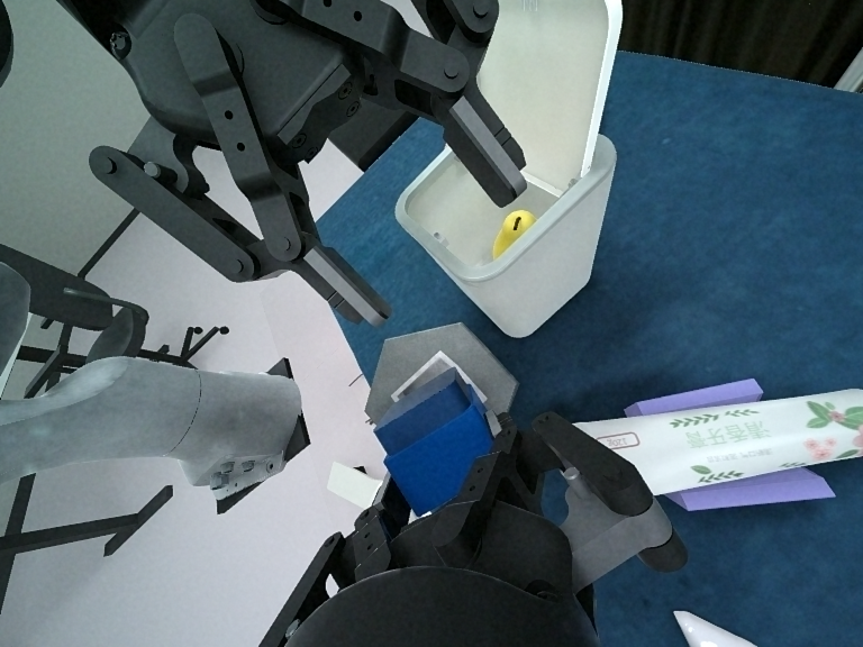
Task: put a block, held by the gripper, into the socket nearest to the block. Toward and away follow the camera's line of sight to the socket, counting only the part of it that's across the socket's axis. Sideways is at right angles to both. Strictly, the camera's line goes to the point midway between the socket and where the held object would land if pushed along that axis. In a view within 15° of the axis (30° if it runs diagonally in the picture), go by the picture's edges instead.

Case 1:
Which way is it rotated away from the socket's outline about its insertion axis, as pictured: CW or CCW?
CW
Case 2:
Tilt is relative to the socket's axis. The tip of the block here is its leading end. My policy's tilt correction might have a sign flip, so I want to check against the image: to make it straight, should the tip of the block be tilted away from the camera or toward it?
The tip should be tilted toward the camera.
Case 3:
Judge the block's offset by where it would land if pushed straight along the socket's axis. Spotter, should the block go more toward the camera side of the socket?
No
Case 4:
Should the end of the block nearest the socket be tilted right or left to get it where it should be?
right
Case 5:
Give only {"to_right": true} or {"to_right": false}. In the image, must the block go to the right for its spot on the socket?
{"to_right": false}
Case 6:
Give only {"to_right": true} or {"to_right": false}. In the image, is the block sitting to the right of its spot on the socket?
{"to_right": true}
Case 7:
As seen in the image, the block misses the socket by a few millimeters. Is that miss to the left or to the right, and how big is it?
To the right, 10.3 mm
